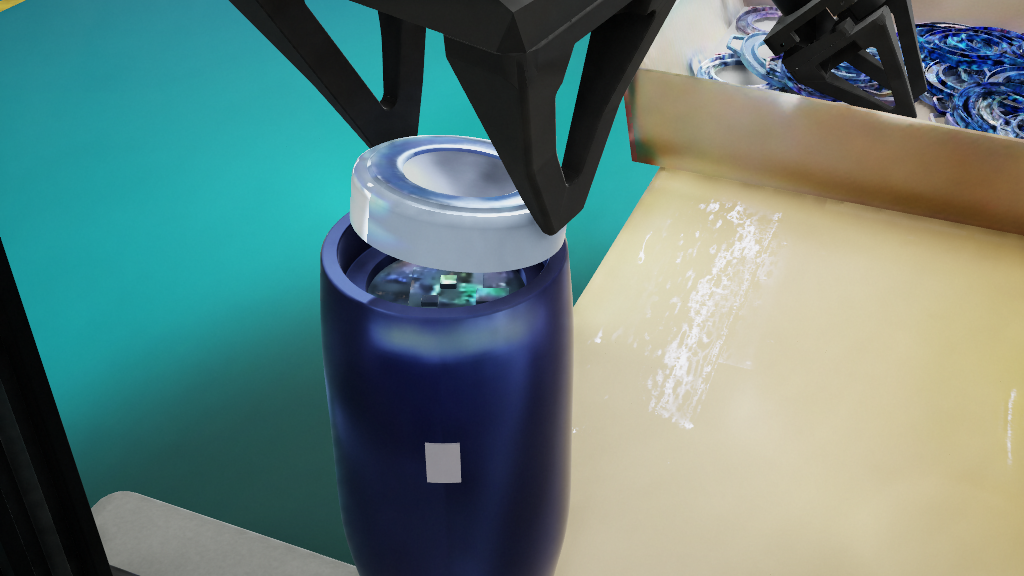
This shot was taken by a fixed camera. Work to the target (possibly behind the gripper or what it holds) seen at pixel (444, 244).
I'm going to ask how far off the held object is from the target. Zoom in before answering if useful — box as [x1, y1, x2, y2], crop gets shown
[240, 50, 720, 530]
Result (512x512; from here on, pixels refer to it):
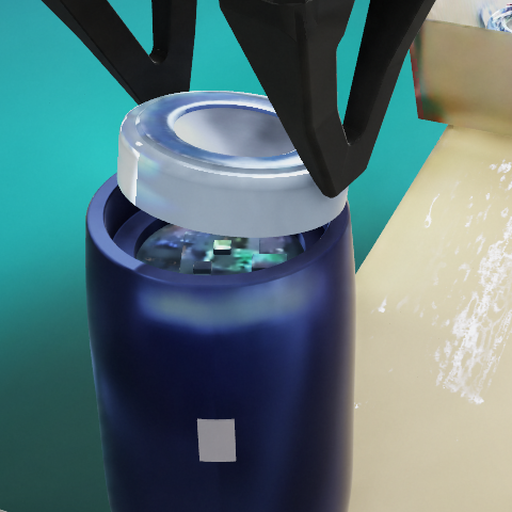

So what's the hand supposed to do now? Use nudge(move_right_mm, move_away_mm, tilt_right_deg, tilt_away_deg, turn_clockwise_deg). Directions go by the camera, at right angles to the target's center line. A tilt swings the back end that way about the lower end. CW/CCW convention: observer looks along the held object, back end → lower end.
nudge(-4.1, 8.1, -7, -7, 0)

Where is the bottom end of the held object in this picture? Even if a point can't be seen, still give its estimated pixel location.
[232, 183]

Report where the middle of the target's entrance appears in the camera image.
[218, 207]

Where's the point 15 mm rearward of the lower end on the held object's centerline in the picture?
[238, 129]

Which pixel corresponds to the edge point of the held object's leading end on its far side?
[228, 138]

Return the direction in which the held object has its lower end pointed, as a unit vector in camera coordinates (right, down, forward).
[-0.12, 0.87, 0.47]

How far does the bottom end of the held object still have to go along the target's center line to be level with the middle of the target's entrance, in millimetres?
12.7 mm

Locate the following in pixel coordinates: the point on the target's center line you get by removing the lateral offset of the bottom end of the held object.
[216, 167]

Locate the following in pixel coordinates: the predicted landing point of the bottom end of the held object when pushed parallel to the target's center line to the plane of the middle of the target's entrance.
[234, 223]
